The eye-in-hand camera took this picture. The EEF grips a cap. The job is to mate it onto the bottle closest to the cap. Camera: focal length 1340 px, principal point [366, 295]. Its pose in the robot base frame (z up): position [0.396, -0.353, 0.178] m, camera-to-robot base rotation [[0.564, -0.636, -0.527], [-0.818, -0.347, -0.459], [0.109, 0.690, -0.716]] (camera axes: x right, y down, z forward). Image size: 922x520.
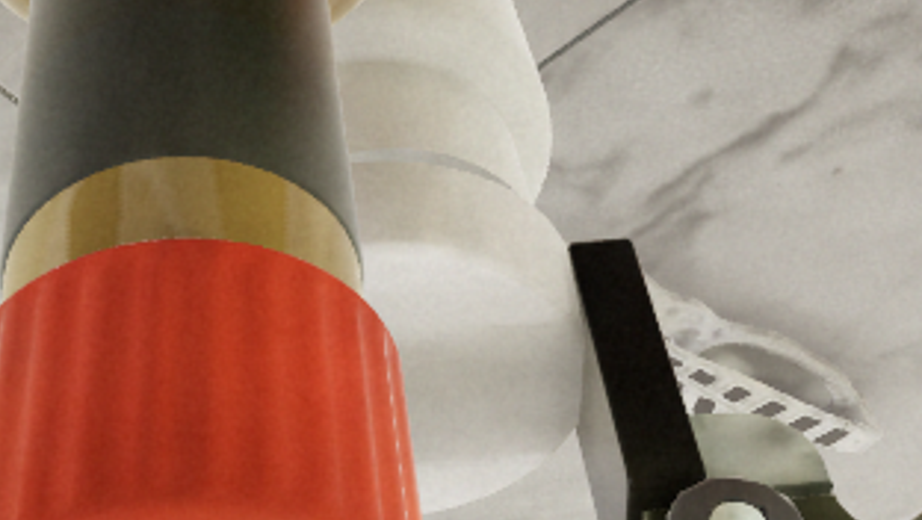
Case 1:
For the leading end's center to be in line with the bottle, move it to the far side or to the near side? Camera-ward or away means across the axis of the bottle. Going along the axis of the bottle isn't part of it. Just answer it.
far side
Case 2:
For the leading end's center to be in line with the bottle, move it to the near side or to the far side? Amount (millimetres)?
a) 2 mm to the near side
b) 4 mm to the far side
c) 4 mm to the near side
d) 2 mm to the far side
d
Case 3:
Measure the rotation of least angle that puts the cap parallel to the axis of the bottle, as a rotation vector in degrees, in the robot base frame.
[2, 3, 0]
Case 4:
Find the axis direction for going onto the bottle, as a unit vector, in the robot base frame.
[0.00, 0.00, -1.00]
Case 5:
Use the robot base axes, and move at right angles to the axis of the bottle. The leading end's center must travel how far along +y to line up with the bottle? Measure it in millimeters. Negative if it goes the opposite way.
-2
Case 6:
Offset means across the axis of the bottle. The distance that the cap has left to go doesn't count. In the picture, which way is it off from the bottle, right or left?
left
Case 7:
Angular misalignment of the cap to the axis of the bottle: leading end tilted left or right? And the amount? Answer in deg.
right, 4°
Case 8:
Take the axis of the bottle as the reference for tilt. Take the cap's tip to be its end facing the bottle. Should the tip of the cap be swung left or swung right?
It should be swung left.
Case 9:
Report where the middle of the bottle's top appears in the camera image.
[380, 281]
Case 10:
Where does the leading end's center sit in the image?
[377, 311]
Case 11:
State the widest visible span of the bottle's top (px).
336 px
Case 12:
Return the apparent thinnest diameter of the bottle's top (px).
240 px
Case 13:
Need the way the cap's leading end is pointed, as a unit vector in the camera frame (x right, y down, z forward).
[-0.05, -0.71, 0.70]
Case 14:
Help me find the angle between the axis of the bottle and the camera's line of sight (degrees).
44°
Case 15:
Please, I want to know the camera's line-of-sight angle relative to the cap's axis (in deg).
46°
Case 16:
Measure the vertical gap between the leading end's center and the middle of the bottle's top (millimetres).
7 mm
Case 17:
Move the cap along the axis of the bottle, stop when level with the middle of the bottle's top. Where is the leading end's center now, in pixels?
[371, 272]
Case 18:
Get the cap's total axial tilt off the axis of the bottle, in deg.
4°
